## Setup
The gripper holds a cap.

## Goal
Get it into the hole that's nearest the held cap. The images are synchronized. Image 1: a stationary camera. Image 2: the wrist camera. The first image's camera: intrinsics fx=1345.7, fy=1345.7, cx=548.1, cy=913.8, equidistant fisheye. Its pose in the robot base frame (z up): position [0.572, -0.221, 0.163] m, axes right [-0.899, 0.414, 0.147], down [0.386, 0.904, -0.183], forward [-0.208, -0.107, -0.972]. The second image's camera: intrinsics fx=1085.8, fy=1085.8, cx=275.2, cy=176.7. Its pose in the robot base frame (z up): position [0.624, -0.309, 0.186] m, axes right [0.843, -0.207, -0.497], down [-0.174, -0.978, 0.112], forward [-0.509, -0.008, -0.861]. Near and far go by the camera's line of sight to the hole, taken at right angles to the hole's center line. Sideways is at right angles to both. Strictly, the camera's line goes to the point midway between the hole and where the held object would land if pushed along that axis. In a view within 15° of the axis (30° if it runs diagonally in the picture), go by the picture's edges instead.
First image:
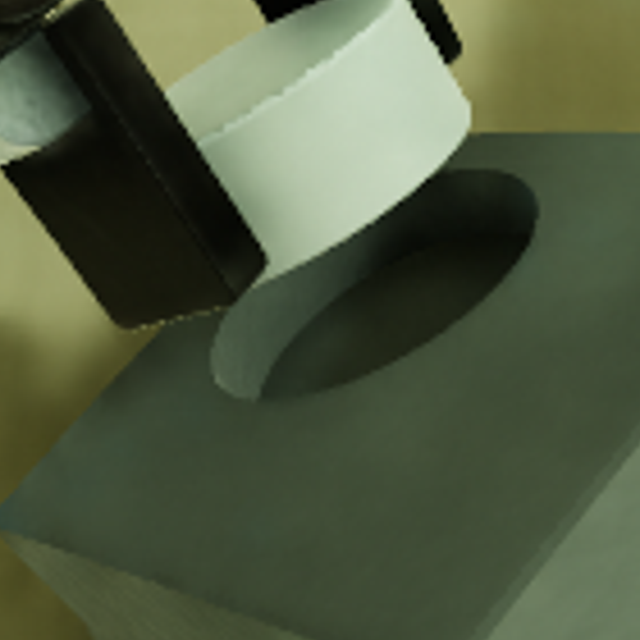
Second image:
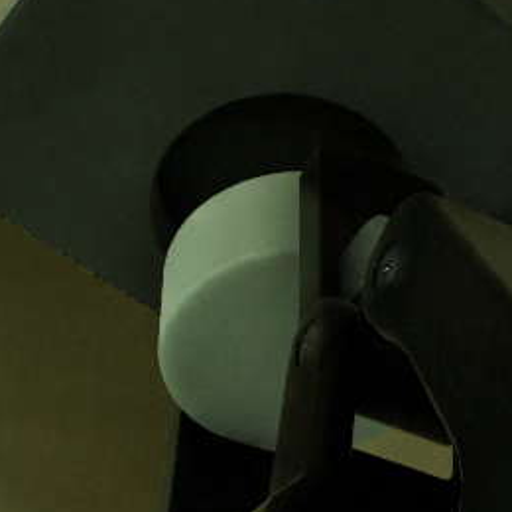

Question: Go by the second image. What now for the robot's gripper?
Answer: Tilt the cap's tail end 2 degrees to the left and 5 degrees nearer to the camera, pivoting on its leading end. Shift the cap 3 mm to the left and 6 mm nearer to the camera. Then guide it straight in.
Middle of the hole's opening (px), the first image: x=367, y=275
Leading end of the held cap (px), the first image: x=311, y=195
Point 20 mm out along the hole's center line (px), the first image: x=288, y=150
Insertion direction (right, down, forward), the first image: [0.39, 0.47, 0.80]
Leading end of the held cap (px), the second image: x=298, y=279
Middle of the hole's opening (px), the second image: x=282, y=212
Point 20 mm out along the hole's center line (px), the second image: x=281, y=282
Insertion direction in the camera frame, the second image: [0.02, -0.52, 0.86]
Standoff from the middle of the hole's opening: 11 mm
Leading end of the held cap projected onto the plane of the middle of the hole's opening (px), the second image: x=298, y=242
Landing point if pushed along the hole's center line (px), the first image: x=351, y=258
